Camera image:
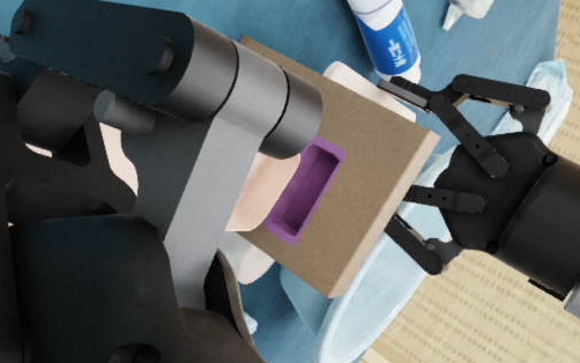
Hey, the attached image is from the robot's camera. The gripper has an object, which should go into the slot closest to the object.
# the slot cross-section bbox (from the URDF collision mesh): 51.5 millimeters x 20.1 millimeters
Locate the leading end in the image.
[269, 183]
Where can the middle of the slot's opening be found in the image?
[302, 189]
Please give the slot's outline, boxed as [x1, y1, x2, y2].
[267, 141, 340, 238]
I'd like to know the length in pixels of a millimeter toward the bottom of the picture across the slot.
1.8
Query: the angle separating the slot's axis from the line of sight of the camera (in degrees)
23°
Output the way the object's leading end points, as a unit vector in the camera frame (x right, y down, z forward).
[0.55, 0.04, 0.83]
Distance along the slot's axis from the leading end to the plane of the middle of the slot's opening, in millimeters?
32.1 mm
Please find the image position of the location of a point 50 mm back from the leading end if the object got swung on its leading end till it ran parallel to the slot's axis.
[221, 175]
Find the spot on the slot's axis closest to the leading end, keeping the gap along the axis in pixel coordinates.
[278, 185]
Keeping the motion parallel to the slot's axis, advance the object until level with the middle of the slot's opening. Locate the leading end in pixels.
[294, 187]
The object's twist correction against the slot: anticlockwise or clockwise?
The twist correction is anticlockwise.
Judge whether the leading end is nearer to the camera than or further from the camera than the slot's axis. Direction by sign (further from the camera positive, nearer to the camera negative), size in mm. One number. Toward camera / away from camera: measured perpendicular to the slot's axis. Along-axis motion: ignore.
5.4
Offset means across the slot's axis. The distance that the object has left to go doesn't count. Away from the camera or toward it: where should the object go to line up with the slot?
Toward it
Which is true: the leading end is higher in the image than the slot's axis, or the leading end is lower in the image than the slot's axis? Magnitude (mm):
Higher, 0.4 mm
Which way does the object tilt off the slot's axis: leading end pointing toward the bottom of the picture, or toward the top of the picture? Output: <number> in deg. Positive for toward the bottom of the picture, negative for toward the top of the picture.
-1
